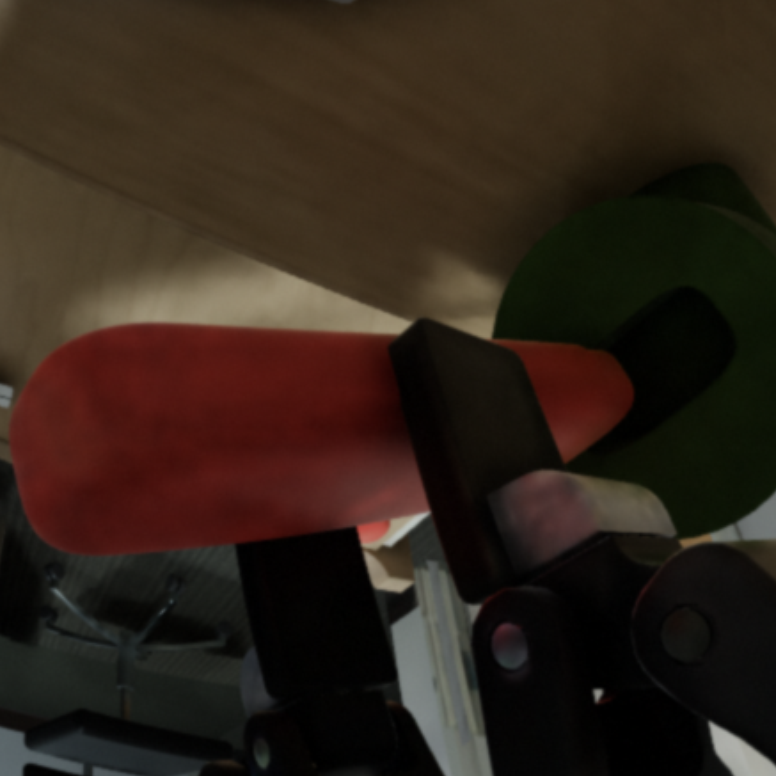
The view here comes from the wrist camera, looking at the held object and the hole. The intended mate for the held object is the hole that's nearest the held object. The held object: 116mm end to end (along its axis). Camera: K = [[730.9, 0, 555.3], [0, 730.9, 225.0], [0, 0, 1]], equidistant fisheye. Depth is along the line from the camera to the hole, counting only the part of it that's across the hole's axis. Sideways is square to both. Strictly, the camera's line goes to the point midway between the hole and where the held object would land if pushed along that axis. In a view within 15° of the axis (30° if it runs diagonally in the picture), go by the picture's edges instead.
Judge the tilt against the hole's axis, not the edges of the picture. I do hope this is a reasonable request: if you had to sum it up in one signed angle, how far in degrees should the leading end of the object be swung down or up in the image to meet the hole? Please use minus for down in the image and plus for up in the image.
+8.5°
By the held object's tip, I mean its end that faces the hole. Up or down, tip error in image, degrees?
Down 8.5°
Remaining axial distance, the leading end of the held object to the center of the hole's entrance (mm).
5.1 mm
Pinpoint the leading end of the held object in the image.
(556, 421)
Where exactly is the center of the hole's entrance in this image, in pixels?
(640, 374)
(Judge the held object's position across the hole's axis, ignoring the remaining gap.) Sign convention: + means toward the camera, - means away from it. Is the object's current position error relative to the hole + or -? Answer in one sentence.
The error is -.
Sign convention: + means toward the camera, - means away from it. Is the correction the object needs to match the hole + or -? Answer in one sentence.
The correction is +.
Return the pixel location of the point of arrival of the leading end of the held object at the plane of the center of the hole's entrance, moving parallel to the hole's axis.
(567, 417)
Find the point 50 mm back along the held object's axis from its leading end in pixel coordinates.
(412, 435)
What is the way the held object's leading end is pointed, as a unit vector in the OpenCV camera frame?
[0.48, 0.18, 0.86]
